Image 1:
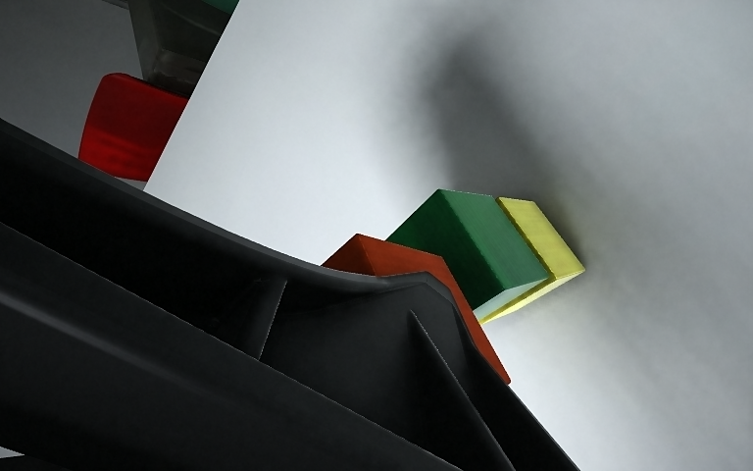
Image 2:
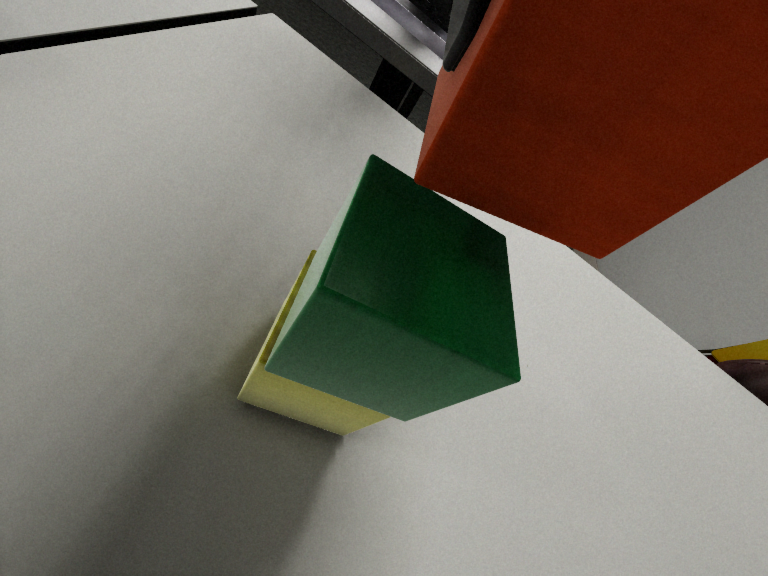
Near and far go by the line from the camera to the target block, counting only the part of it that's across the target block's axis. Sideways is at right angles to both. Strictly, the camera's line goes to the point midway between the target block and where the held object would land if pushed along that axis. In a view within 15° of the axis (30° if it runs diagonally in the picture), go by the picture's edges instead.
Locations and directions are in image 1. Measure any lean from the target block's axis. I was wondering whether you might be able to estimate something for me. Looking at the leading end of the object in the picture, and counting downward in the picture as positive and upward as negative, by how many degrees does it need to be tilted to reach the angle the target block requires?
-10°
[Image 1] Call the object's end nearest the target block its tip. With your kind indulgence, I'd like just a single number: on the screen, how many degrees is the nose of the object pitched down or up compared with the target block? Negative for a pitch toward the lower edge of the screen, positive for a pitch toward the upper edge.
-10°
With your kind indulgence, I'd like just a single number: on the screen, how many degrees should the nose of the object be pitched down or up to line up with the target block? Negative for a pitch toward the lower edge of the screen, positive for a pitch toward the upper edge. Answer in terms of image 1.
+10°
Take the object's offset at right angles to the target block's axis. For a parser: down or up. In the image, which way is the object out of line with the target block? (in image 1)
down
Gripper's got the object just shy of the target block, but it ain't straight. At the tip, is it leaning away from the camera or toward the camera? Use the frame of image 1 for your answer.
Away
